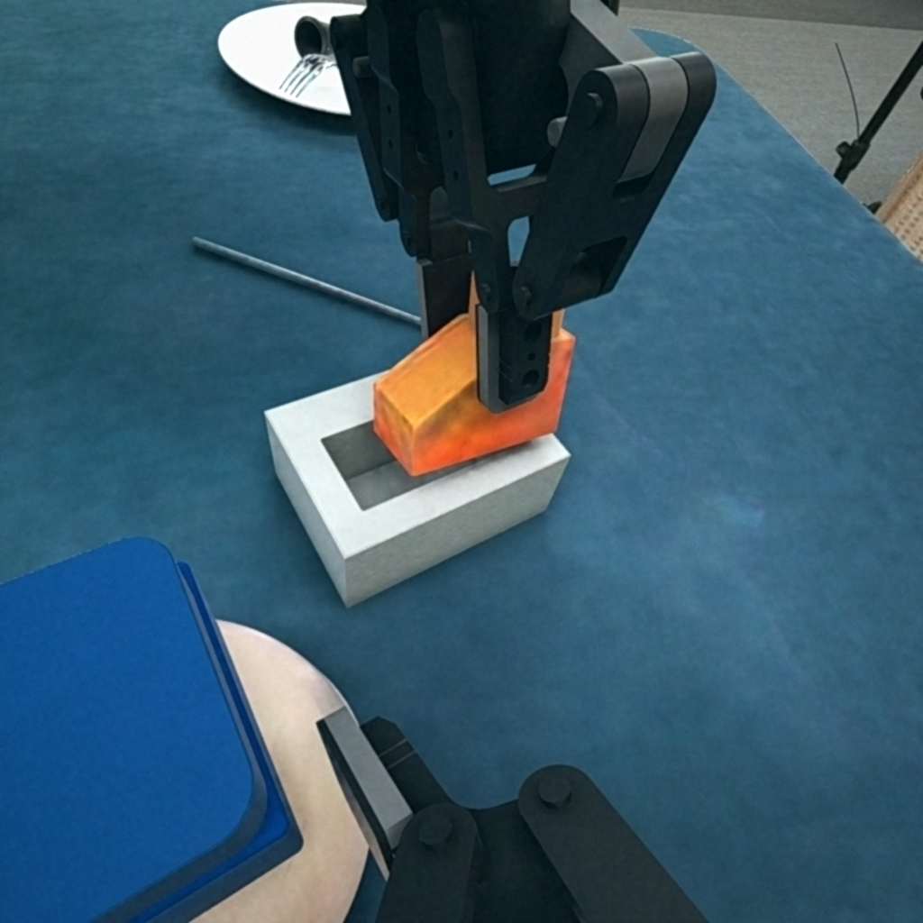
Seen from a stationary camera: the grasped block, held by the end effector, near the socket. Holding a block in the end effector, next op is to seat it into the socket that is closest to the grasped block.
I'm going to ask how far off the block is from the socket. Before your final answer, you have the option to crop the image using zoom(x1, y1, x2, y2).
zoom(190, 230, 620, 660)
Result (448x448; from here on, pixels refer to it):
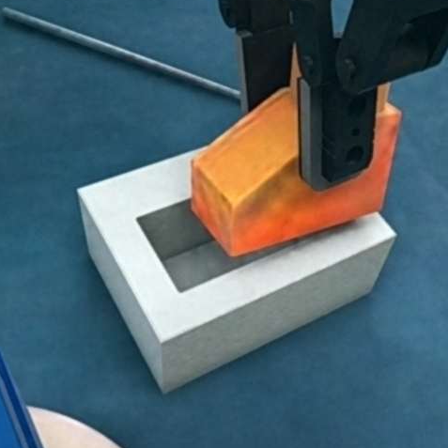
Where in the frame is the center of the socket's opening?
(240, 221)
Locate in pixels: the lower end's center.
(288, 209)
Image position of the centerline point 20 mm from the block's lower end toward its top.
(292, 160)
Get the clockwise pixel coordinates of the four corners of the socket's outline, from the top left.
(134, 218), (291, 161), (341, 224), (179, 293)
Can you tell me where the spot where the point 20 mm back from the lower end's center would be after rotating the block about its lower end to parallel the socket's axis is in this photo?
(296, 171)
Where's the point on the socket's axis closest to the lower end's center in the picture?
(242, 206)
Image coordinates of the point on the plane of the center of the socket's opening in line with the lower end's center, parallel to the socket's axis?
(284, 224)
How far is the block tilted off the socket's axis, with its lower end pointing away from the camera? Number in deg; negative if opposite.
-15
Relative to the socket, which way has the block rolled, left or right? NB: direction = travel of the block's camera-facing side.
left
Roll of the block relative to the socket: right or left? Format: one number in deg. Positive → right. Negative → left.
-2
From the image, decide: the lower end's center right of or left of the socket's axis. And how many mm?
16.2 mm right
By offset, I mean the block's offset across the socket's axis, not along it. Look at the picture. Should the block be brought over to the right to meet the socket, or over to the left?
left
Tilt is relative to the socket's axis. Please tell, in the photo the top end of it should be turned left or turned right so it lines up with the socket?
right
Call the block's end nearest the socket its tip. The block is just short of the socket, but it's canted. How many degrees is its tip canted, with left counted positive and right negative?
-5°
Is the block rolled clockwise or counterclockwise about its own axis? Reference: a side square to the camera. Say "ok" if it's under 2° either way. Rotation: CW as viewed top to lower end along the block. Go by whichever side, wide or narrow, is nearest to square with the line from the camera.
counterclockwise
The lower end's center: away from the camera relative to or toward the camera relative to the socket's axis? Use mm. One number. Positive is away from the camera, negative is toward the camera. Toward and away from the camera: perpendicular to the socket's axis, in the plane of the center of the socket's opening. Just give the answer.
2.3
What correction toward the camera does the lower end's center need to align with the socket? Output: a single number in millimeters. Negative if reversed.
2.3
